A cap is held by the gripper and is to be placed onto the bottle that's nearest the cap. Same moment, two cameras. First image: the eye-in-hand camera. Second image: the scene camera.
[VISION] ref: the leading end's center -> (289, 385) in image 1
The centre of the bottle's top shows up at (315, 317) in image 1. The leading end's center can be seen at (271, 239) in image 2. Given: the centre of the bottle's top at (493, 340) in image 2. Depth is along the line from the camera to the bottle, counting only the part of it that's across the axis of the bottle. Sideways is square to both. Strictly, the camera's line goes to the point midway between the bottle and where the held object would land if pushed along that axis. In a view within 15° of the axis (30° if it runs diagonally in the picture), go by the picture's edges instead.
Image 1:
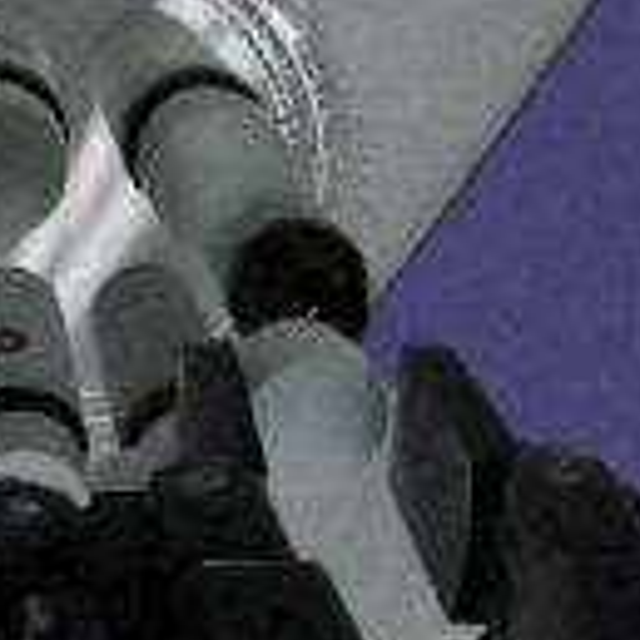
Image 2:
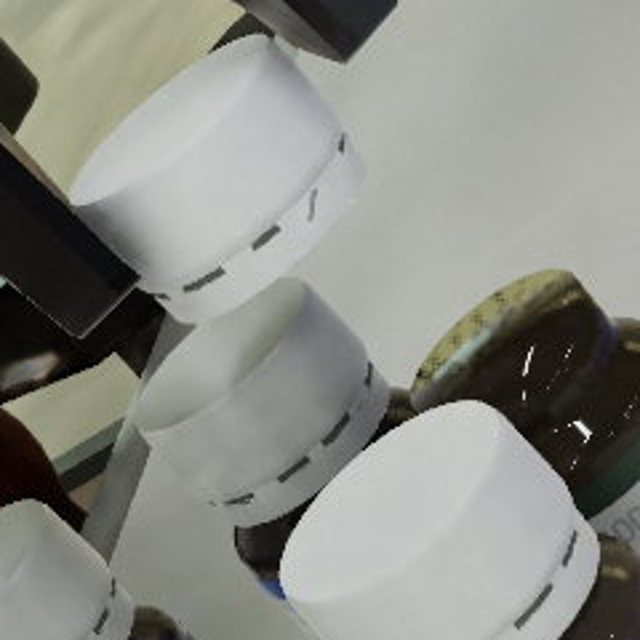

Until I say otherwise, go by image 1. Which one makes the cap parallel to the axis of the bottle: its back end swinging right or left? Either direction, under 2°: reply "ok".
ok
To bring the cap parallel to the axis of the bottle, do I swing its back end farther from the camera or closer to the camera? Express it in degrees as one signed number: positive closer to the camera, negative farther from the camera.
-1
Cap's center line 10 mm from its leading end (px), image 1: (307, 416)
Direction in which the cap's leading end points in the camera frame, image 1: [-0.06, -0.30, 0.95]
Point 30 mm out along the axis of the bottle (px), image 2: (277, 80)
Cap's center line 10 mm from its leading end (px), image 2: (193, 149)
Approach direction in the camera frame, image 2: [0.59, 0.70, 0.40]
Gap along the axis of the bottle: 20.7 mm
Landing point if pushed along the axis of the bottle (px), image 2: (421, 414)
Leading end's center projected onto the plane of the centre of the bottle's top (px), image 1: (258, 327)
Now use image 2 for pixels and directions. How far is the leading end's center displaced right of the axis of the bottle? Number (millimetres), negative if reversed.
-8.9
